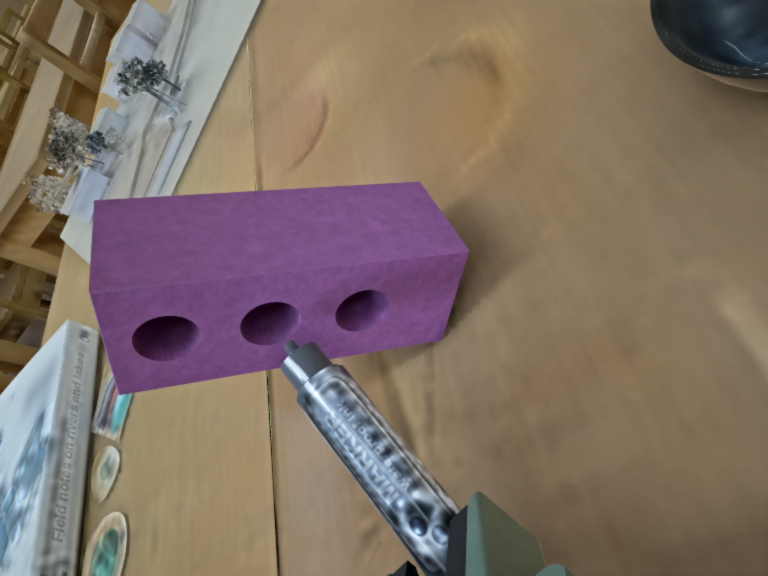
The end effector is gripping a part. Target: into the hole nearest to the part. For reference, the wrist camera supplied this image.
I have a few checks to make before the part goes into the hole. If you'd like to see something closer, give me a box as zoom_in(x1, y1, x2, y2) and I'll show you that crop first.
zoom_in(160, 210, 460, 510)
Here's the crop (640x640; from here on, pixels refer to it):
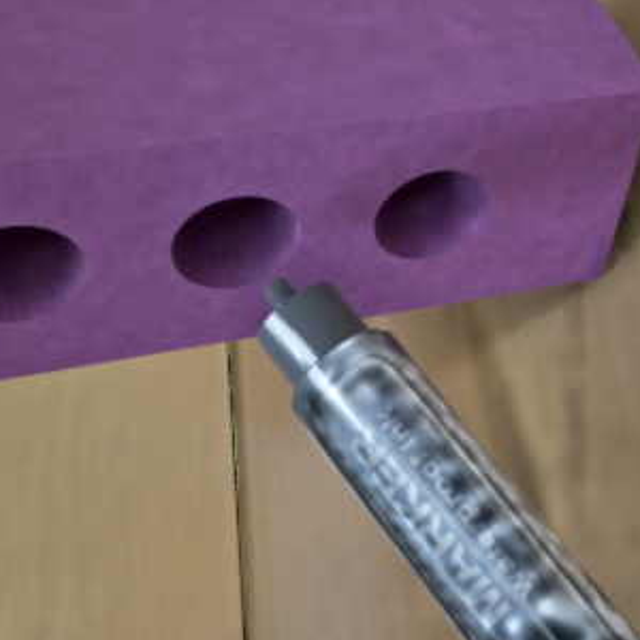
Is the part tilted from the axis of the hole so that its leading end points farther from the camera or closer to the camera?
closer
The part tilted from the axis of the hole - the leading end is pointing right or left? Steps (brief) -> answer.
Leading end at (269, 280)
50 mm back along its center line: (467, 532)
If it were straight, that would be at (350, 558)
The difference has a component of 125.7 px right
At about 7.37 px/mm, that's 125.7 / 7.37 = 17.1 mm
Its rear end leans asin(17.1 / 50) = 20° that way, so its leading end points left
So: left
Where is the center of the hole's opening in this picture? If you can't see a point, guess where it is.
(236, 244)
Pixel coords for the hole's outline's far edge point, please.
(248, 285)
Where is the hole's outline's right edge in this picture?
(299, 226)
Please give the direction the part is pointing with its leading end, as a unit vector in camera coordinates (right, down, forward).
[-0.63, -0.69, 0.36]
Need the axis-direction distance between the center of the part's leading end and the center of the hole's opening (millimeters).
10.2
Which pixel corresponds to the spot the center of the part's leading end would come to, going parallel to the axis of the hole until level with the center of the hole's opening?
(257, 236)
